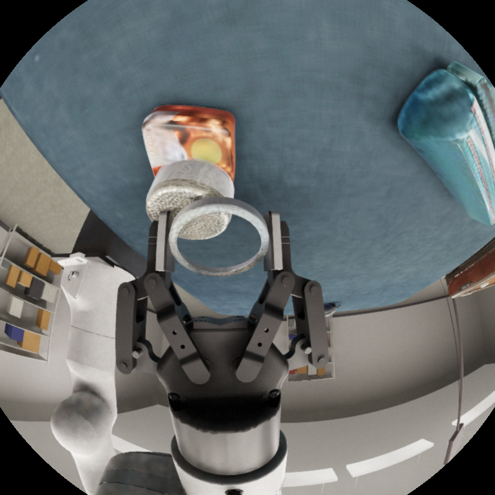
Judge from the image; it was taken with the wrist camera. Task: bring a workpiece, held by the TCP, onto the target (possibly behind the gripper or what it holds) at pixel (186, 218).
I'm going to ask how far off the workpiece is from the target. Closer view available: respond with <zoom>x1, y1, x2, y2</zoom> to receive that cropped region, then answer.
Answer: <zoom>110, 110, 330, 330</zoom>
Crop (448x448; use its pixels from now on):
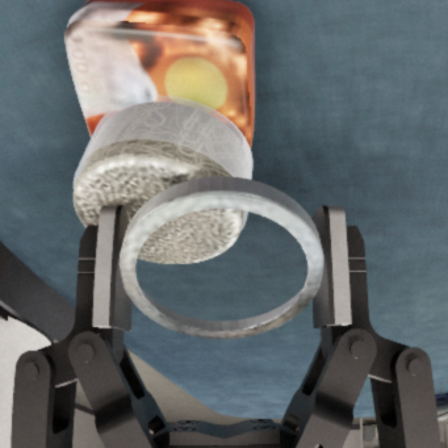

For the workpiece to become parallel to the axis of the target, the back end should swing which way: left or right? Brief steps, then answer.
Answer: Leading end at (221, 261)
10 mm back along its center line: (221, 284)
If it were straight, that would be at (218, 289)
The difference has a component of 1.6 px right
At about 3.33 px/mm, that's 1.6 / 3.33 = 0.5 mm
Its back end leans asin(0.5 / 10) = 3° that way, so its leading end points left
Answer: Left

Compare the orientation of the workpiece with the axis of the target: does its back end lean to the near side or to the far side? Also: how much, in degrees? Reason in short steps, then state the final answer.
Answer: If it were straight, the workpiece would be seen about 59° from end-on
It's seen about 44° from end-on
Its back end leans 59 - 44 = 15° to the near side, so its leading end points to the far side
Answer: Near side, 15°

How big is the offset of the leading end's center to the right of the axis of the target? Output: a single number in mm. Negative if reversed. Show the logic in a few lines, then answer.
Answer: Leading end at (221, 261), target at (155, 221)
Gap along the axis ≈ 9.5 mm
Pushed straight on, it lands at (224, 236)
Its miss has a component of 71.5 px right
Scale that way ≈ 3.09 px/mm
Offset = 71.5 / 3.09 = 23.1 mm
Answer: 23.1
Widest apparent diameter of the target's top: 172 px
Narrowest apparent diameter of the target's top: 101 px
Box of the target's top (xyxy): [72, 159, 241, 266]
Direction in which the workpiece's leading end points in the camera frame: [-0.10, -0.72, 0.69]
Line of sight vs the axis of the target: 55°
